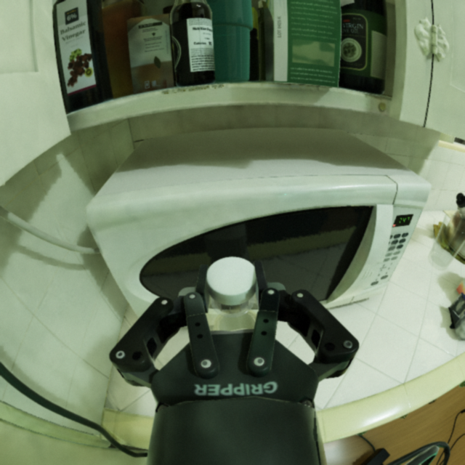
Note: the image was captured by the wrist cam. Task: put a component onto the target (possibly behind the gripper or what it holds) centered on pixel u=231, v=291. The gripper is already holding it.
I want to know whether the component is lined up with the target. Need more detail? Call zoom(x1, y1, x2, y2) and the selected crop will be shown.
zoom(190, 230, 290, 330)
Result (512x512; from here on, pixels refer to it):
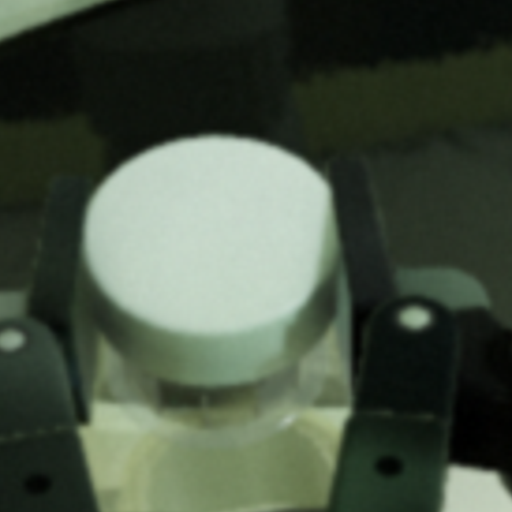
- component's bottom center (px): [215, 282]
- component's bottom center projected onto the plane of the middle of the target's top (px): [219, 335]

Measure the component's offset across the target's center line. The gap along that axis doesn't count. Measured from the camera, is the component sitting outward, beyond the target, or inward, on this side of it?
Inward
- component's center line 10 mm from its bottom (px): [212, 241]
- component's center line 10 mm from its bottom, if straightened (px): [211, 241]
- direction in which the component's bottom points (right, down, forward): [0.04, 0.79, 0.62]
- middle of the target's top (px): [213, 313]
